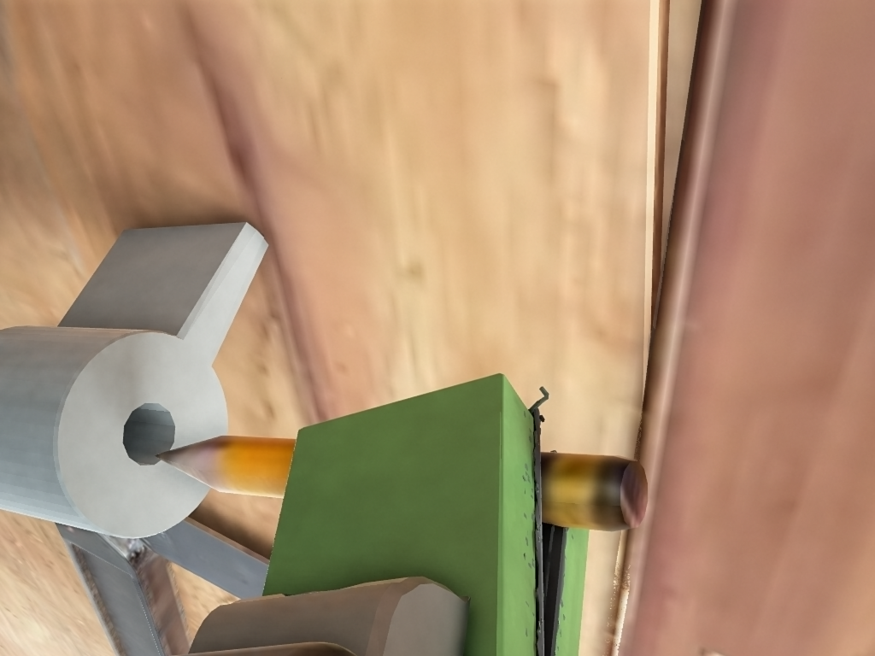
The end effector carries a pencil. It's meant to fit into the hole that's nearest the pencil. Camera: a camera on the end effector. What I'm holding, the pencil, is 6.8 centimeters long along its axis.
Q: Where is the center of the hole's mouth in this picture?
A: [149, 434]
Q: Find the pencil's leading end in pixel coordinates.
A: [154, 455]
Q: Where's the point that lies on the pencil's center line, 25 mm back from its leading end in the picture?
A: [295, 466]
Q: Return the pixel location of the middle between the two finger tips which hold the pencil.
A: [465, 468]
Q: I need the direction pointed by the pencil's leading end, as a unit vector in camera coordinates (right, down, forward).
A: [-0.82, 0.02, 0.57]
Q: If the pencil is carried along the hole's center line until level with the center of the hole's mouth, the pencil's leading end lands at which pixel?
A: [134, 452]
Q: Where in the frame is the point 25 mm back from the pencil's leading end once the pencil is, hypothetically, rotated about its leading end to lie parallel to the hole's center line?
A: [289, 476]
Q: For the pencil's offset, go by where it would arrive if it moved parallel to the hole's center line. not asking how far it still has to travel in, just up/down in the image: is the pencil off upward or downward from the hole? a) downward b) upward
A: a
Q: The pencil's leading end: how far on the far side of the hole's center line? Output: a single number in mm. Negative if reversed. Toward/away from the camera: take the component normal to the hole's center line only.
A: -2
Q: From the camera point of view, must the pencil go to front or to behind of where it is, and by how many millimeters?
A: To behind, 2 mm
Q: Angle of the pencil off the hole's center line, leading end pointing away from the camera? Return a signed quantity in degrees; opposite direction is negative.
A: -1.7
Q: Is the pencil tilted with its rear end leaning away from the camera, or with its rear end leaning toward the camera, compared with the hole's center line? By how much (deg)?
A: Away, 1.7°
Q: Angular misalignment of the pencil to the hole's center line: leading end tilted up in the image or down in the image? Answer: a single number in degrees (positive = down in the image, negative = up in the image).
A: 3.0
